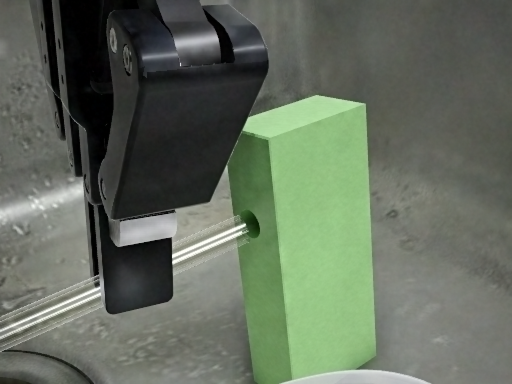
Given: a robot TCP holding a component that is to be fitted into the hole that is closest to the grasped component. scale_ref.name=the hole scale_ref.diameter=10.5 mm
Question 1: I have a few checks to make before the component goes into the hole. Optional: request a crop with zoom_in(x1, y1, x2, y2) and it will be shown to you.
zoom_in(160, 170, 320, 330)
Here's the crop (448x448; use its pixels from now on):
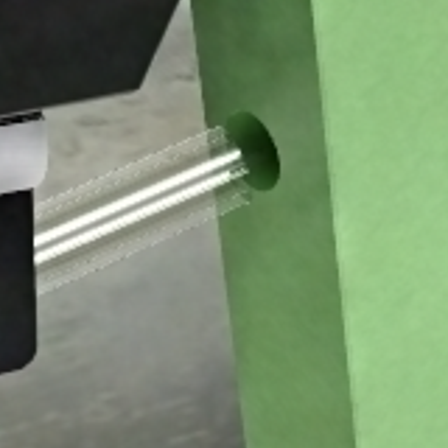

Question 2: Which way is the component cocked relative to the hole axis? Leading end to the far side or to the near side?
Near side

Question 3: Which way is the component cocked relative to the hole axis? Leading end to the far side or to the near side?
Near side

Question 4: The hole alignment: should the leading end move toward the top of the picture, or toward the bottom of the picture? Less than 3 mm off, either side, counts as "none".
none

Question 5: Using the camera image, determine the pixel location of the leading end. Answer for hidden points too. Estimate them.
(235, 163)

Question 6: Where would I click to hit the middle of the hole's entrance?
(251, 151)

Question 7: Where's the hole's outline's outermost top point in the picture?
(234, 111)

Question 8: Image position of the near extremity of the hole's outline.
(273, 141)

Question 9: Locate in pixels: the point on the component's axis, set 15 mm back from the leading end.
(122, 212)

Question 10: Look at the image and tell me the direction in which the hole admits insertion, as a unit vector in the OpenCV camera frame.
[0.77, -0.31, 0.56]

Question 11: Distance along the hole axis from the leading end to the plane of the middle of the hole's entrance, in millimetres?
2.8 mm

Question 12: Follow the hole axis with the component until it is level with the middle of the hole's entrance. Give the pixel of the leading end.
(253, 155)

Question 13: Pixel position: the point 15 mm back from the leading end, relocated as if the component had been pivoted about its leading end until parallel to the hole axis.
(135, 207)
